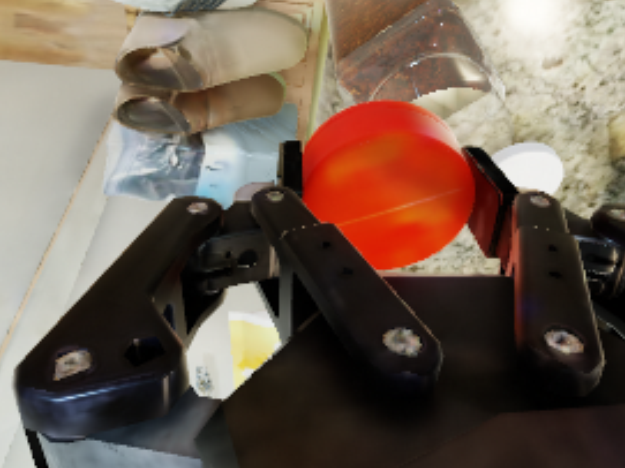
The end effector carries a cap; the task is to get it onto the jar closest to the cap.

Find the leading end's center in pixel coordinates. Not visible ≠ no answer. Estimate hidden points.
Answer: (379, 170)

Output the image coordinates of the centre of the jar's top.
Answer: (444, 146)

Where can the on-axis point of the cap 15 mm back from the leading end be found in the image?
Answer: (385, 196)

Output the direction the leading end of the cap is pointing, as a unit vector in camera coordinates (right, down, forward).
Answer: [-0.05, -0.54, 0.84]

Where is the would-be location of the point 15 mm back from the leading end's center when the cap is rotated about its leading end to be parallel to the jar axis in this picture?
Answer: (386, 200)

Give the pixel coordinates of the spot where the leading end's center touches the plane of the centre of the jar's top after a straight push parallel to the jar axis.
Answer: (375, 154)

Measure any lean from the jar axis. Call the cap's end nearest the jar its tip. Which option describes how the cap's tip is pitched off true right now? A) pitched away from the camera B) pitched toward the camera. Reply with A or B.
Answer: A

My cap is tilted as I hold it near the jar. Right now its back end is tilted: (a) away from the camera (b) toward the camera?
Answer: b

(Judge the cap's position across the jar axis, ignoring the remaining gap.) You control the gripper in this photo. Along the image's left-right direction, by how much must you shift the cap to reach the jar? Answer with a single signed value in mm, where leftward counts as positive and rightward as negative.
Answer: -24.5 mm

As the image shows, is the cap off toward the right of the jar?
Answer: No
